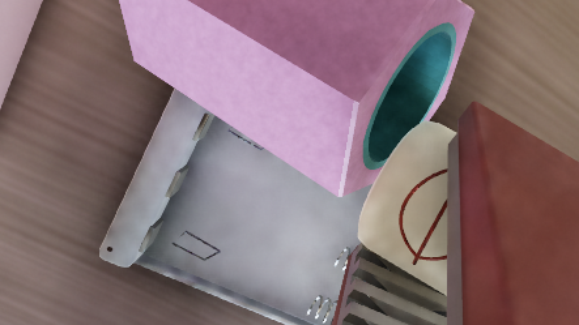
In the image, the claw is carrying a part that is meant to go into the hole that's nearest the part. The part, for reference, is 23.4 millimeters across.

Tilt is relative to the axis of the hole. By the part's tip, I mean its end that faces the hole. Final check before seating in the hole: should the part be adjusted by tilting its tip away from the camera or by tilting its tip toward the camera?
It should be adjusted by tilting its tip 5° away from the camera.
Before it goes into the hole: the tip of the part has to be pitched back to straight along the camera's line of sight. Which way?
Away from the lens
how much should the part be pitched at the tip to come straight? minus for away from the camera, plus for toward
-5°
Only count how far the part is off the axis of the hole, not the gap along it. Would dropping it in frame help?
No
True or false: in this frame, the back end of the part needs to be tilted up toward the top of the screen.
False
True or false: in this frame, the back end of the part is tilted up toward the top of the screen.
True
